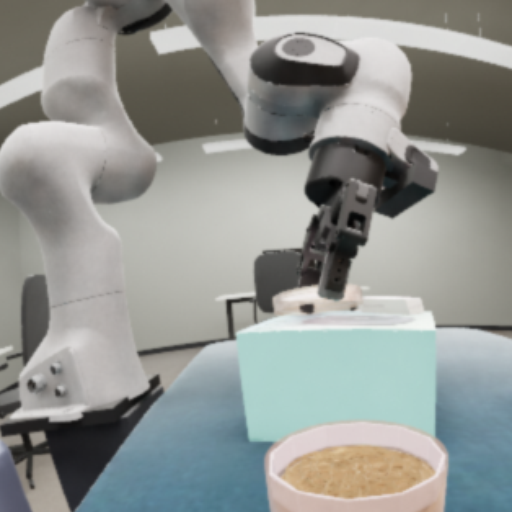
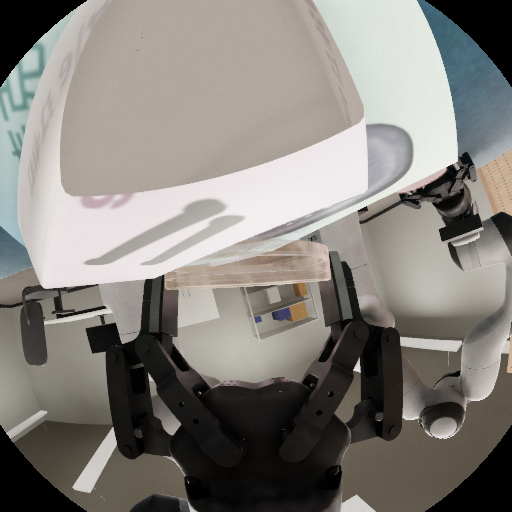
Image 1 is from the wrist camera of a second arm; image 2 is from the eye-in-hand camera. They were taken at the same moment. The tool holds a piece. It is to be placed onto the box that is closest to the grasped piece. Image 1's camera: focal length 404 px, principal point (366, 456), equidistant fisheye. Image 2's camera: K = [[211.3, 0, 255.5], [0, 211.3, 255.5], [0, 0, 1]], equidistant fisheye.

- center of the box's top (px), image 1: (348, 317)
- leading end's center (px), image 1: (318, 308)
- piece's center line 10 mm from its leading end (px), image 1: (317, 298)
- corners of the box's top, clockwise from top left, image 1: (234, 331), (293, 311), (431, 310), (436, 328)
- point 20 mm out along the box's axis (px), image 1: (348, 296)
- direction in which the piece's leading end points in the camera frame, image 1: [0.11, 0.96, 0.25]
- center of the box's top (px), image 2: (240, 221)
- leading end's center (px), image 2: (246, 257)
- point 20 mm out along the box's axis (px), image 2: (253, 270)
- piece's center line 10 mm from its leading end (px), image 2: (247, 276)
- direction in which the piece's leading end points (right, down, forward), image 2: [-0.06, -0.99, 0.14]
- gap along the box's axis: 10 mm
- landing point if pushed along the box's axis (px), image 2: (241, 238)
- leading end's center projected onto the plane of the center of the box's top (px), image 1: (319, 319)
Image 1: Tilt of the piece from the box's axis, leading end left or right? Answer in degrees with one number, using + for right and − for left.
4
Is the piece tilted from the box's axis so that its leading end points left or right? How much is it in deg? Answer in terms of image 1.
4° right
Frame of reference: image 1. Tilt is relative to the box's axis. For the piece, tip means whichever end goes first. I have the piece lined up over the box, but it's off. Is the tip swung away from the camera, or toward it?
Toward the camera.
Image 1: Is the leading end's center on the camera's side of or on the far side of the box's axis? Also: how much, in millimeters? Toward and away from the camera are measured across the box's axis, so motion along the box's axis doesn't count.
9 mm to the camera's side
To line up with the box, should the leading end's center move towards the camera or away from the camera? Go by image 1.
away
